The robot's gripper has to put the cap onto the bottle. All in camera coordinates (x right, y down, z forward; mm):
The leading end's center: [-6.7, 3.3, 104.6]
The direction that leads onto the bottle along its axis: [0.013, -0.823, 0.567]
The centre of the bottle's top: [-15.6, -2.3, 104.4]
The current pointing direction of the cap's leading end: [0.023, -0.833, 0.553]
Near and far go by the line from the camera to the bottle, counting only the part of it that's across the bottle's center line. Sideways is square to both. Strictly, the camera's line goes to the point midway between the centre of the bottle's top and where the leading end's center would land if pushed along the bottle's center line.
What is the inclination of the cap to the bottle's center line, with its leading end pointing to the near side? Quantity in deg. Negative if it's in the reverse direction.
+1.0
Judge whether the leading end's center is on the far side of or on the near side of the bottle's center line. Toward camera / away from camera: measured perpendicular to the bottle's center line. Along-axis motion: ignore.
Far side
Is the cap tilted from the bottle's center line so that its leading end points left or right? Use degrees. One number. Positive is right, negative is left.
+0.5
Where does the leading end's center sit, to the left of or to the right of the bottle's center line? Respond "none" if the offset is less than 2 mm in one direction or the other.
Right
